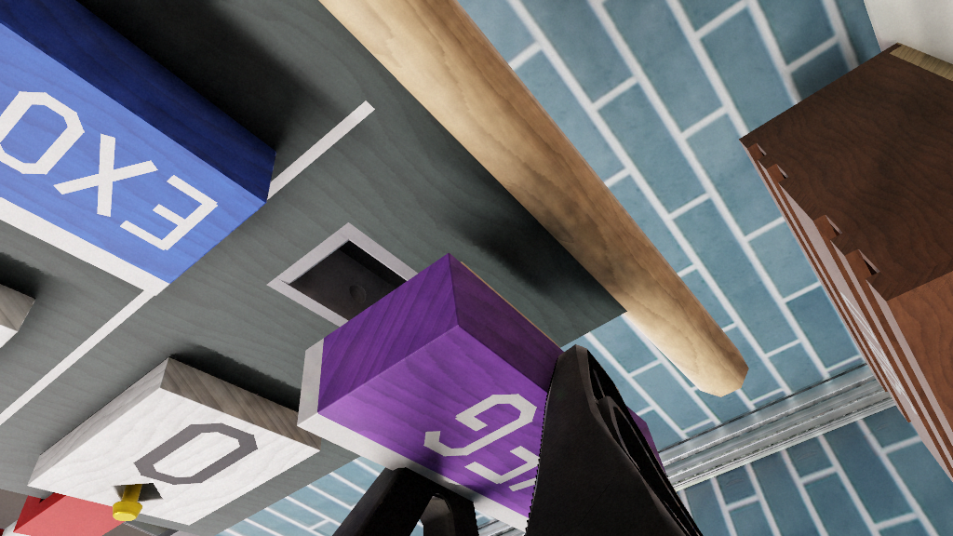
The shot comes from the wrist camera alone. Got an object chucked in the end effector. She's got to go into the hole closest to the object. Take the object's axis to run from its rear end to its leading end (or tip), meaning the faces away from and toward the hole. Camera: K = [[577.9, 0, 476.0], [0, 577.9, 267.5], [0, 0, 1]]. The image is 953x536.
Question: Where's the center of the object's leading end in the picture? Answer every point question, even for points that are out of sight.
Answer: (485, 320)
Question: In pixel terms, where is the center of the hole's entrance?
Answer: (382, 304)
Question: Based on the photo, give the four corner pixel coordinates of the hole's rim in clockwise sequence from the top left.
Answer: (290, 284), (349, 240), (464, 321), (409, 355)
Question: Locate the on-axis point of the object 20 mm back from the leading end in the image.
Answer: (498, 390)
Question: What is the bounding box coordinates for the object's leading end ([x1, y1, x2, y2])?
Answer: [404, 258, 556, 370]
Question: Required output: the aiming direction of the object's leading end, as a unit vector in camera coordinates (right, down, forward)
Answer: [-0.13, -0.67, 0.73]
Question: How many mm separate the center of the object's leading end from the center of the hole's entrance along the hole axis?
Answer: 14.5 mm
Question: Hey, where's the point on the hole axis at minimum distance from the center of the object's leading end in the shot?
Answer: (383, 349)
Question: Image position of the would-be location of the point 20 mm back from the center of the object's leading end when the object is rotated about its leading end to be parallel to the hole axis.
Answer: (498, 393)
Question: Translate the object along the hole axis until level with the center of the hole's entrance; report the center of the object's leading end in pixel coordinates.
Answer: (477, 276)
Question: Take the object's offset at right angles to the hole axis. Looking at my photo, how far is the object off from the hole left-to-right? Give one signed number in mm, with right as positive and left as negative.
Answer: +24.6 mm
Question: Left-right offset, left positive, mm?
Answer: -24.6 mm
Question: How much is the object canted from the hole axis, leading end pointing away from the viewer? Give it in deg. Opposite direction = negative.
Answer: 2.6
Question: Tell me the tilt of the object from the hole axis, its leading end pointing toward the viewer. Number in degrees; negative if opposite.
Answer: -2.6
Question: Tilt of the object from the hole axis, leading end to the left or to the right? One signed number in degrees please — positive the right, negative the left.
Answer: 0.4
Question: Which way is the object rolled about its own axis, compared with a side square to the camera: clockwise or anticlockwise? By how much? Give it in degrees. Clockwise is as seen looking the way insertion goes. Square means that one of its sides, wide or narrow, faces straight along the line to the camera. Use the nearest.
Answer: 30.0° anticlockwise
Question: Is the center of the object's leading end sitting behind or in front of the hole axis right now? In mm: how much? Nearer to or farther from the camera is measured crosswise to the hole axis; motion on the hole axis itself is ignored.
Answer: 6.8 mm in front
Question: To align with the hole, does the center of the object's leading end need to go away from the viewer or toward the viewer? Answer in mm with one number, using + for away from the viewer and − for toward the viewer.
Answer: 6.8
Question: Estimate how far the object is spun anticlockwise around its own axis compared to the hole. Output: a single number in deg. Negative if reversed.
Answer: -0.6
